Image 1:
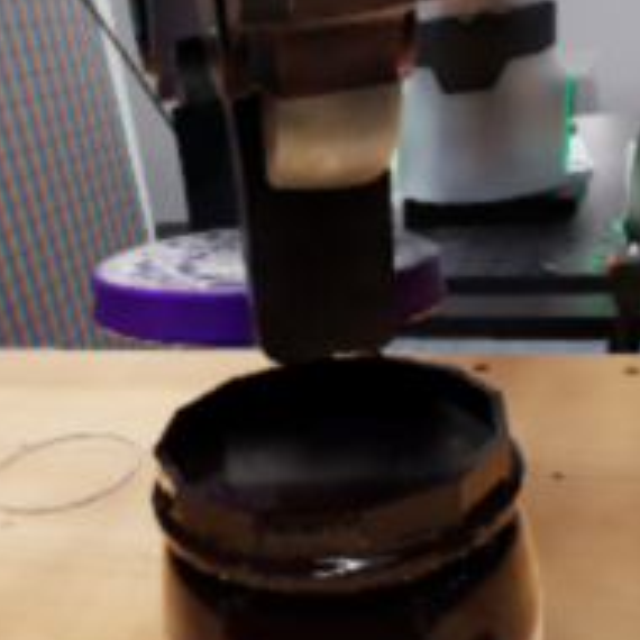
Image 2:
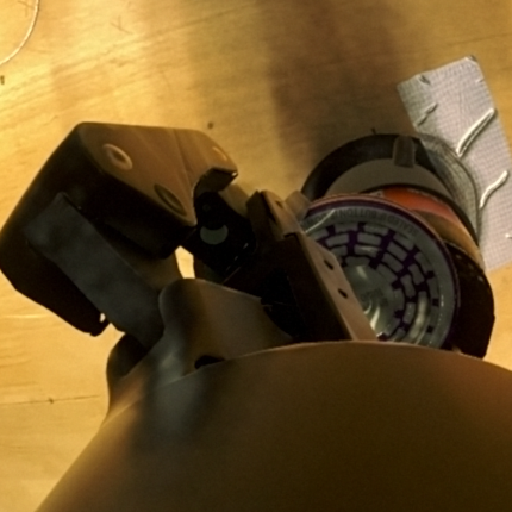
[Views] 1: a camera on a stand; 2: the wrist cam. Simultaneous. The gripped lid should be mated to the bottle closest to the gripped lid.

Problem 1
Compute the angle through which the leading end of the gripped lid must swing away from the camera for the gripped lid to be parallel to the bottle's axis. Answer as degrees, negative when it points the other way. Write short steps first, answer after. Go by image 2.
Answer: If it were straight, the gripped lid would be seen about 24° from end-on
It's seen about 17° from end-on
Its back end leans 24 - 17 = 7° nearer to the camera, so its leading end points further from the camera
=> -7
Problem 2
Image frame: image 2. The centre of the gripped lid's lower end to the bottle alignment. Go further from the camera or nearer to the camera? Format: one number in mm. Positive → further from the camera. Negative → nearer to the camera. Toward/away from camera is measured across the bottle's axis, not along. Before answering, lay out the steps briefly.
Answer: Image 2: leading end at (354, 297), bottle at (413, 329)
Image 1: leading end at (268, 300), bottle at (327, 420)
Let g be the gap along the axis, d the offset away from image 2's camera, and s the offset to the right in image 2
s ≈ -18.3 mm
In image 2 it looks -14.8 mm out along the axis: 0.47 g + 0.88 d + 0.08 s = -14.8
In image 1 it looks 24.4 mm out along the axis: 0.9 g - 0.41 d - 0.16 s = 24.4
Solving: g = 13.6 mm, d = -22.4 mm
=> 22.4
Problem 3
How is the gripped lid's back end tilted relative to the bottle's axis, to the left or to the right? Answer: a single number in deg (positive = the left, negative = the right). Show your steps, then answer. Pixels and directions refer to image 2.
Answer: Leading end at (354, 297)
10 mm back along its center line: (355, 306)
If it were straight, that would be at (354, 310)
The difference has a component of 1.0 px to the right
At about 3.26 px/mm, that's 1.0 / 3.26 = 0.3 mm
Its back end leans asin(0.3 / 10) = 2° that way, so its leading end points to the left
=> -2
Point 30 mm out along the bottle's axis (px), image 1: (308, 246)
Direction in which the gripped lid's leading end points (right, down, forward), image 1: [0.06, 0.91, 0.40]
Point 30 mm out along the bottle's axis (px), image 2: (424, 372)
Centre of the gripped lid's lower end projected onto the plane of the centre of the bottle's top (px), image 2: (353, 281)
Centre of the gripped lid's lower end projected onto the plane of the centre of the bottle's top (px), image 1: (277, 366)
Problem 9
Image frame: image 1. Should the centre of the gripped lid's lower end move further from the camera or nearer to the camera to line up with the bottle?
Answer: Nearer
